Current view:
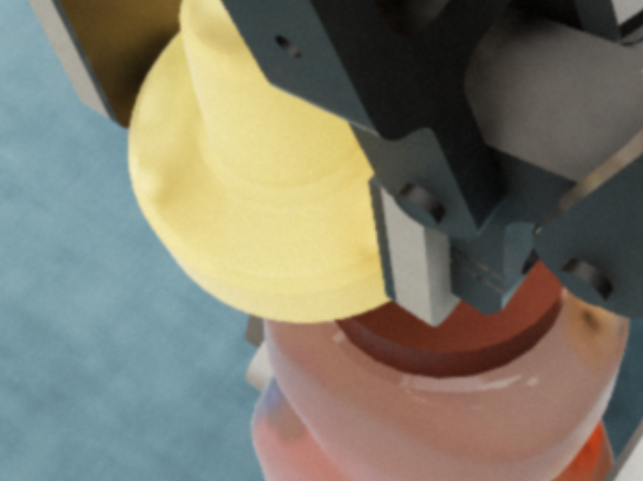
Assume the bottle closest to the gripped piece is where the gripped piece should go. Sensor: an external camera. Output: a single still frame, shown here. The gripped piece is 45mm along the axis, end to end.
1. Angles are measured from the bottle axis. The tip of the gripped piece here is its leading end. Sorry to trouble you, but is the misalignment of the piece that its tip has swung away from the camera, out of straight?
Yes

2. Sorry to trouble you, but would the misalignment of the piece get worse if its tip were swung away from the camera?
Yes

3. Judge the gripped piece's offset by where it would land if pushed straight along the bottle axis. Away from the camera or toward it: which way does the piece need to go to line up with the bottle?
away

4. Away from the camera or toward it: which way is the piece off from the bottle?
toward

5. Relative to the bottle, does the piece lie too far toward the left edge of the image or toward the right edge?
It lies too far toward the left edge.

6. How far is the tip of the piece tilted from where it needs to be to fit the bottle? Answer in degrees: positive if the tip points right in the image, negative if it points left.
+5°
